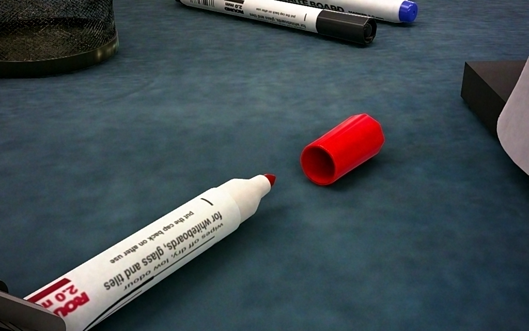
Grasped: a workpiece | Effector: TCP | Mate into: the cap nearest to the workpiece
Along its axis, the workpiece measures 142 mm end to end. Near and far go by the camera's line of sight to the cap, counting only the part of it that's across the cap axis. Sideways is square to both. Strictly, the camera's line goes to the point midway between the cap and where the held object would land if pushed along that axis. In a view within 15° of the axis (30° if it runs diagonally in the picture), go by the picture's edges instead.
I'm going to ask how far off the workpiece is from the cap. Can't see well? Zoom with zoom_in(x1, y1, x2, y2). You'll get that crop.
zoom_in(180, 0, 370, 190)
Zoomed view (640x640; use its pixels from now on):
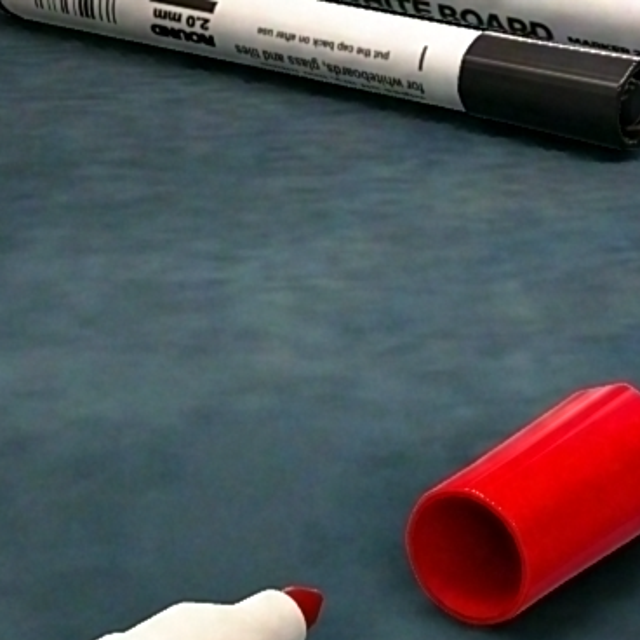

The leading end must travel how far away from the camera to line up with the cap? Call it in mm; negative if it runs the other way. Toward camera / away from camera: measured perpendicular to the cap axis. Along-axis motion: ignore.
-3
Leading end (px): [316, 597]
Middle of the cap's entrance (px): [466, 557]
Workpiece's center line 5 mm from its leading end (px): [285, 616]
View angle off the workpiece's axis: 45 degrees
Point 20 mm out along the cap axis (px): [351, 633]
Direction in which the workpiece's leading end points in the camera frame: [0.60, -0.36, 0.71]
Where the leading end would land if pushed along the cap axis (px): [424, 529]
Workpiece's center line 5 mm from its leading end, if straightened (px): [285, 617]
